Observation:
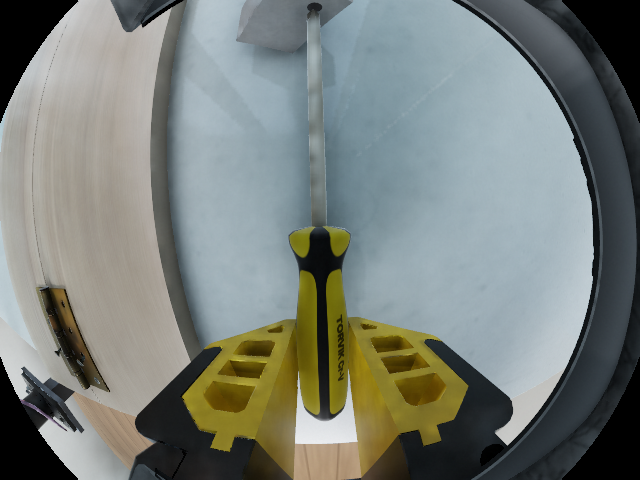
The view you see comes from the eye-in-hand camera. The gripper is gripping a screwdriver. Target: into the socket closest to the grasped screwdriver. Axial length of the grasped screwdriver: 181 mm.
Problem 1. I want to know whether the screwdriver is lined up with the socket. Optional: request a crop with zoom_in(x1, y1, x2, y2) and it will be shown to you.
zoom_in(260, 0, 360, 100)
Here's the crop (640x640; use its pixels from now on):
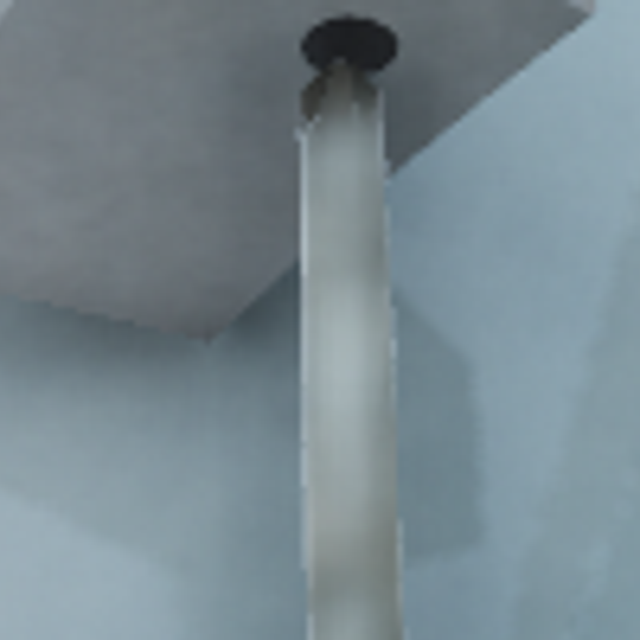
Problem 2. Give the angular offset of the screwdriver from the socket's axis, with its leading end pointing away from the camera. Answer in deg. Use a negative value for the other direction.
0
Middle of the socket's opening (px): [349, 46]
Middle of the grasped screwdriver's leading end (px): [340, 66]
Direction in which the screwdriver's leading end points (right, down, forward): [-0.03, -0.99, -0.16]
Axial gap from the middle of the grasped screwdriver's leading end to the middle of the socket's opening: 2 mm
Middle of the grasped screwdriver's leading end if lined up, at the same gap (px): [350, 65]
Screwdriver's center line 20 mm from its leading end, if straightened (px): [344, 274]
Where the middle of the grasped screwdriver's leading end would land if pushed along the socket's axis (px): [339, 48]
